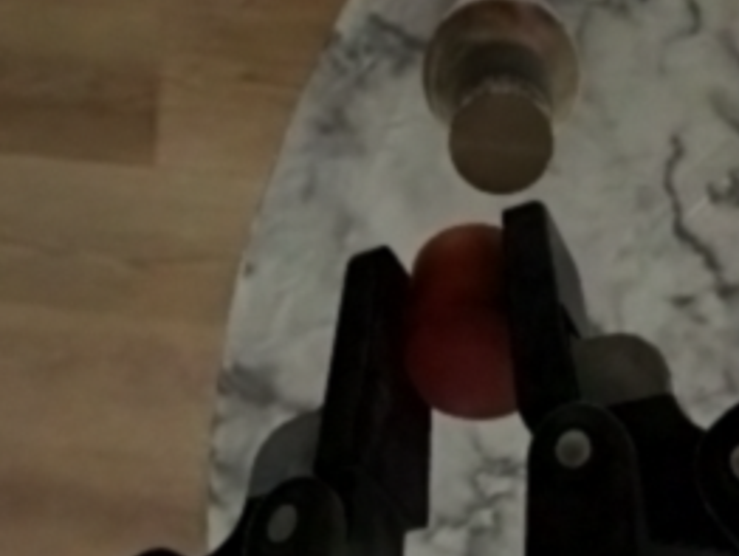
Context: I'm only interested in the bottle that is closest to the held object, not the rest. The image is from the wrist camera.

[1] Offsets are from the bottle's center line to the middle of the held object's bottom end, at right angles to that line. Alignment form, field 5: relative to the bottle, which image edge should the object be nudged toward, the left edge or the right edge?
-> Right edge
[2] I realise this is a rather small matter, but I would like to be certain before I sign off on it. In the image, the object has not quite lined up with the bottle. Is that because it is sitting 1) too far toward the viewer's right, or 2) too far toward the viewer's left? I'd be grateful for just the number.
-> 2
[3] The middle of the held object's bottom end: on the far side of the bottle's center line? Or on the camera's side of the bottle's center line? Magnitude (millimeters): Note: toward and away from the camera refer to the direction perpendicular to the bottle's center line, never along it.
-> Far side, 20.6 mm
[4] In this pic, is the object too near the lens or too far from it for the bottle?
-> Too far
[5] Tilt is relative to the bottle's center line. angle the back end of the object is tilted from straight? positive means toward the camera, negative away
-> -16°
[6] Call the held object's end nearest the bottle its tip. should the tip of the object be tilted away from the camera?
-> yes
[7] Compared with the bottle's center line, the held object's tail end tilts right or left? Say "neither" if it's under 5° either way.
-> neither
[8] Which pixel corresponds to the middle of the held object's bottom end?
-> [479, 280]
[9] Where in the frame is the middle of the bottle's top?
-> [501, 144]
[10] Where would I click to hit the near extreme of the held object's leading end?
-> [480, 222]
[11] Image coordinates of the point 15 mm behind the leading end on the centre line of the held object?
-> [473, 343]
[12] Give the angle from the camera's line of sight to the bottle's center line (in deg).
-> 15°
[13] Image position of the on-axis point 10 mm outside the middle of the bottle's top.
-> [501, 158]
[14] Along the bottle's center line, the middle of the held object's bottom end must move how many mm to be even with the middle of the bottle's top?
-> 17.8 mm
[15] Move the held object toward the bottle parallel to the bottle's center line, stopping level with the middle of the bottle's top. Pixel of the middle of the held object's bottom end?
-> [481, 242]
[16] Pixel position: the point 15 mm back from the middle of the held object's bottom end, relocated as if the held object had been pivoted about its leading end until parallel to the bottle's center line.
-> [476, 321]
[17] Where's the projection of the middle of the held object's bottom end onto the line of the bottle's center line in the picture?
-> [501, 170]
